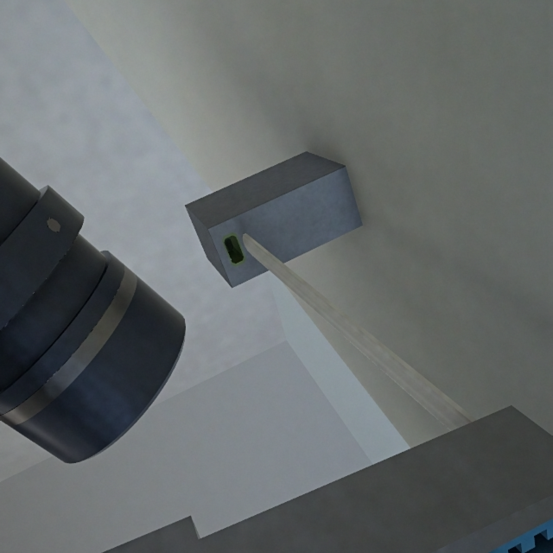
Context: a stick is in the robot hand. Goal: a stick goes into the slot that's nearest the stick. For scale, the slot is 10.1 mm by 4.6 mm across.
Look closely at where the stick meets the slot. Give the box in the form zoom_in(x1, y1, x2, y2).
zoom_in(200, 190, 300, 290)
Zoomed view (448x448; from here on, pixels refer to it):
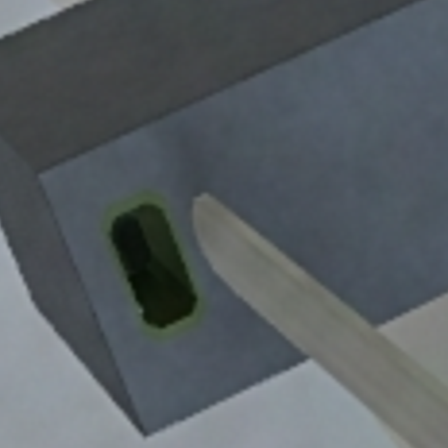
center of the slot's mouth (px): (154, 266)
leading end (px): (204, 227)
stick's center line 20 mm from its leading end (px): (294, 304)
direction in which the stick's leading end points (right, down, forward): [-0.36, -0.32, 0.88]
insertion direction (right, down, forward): [-0.35, -0.32, 0.88]
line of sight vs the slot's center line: 24 deg
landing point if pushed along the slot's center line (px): (186, 211)
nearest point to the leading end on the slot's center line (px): (171, 283)
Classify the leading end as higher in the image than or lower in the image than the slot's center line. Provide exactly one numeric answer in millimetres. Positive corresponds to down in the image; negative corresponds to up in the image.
-4.2
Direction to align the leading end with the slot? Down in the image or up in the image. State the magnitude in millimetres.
4.2 mm down
